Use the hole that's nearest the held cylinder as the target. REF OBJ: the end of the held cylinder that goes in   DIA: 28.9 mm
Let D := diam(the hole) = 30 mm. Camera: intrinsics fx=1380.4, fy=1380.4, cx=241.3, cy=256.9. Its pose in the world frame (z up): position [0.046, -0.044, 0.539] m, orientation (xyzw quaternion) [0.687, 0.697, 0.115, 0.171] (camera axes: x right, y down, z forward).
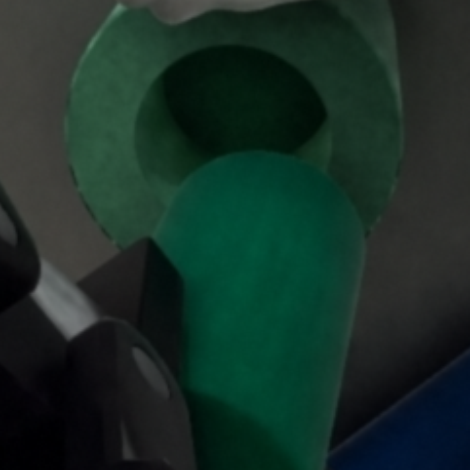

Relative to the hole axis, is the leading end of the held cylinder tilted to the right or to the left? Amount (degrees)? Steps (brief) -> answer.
Leading end at (263, 244)
50 mm back along its center line: (195, 446)
If it were straight, that would be at (232, 423)
The difference has a component of 31.8 px to the left
At about 9.25 px/mm, that's 31.8 / 9.25 = 3.4 mm
Its back end leans asin(3.4 / 50) = 4° that way, so its leading end points to the right
Final answer: Right, 4 deg
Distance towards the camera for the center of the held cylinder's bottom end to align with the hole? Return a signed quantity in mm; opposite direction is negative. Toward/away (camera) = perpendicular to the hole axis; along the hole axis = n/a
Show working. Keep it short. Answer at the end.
Leading end at (263, 244), hole at (232, 141)
Gap along the axis ≈ 19.1 mm
Pushed straight in, it lands at (271, 195)
Its miss has a component of 44.6 px further from the camera
Scale that way ≈ 6.18 px/mm
Offset = 44.6 / 6.18 = 7.2 mm
Final answer: 7.2
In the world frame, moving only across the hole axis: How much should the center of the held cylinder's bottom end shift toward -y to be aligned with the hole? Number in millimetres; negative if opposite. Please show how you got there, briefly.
Move to the right ≈ -7.6 mm, along [0.20, 0.98, 0.00]
Move further from the camera ≈ -7.2 mm, along [0.98, -0.20, 0.00]
y: -7.6 × 0.98 + -7.2 × -0.2 = -6.0 mm
Final answer: 6.0
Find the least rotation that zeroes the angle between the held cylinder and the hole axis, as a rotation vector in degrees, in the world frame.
[-5, -4, 0]
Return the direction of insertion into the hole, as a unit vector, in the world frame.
[0.00, 0.00, -1.00]
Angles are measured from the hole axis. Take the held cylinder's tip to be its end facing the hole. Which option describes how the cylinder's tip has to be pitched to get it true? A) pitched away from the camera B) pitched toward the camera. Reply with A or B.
A
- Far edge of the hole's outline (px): (213, 230)
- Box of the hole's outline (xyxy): [134, 45, 331, 232]
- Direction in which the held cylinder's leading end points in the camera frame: [0.16, -0.45, 0.88]
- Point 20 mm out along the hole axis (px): (219, 187)
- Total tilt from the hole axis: 6 deg
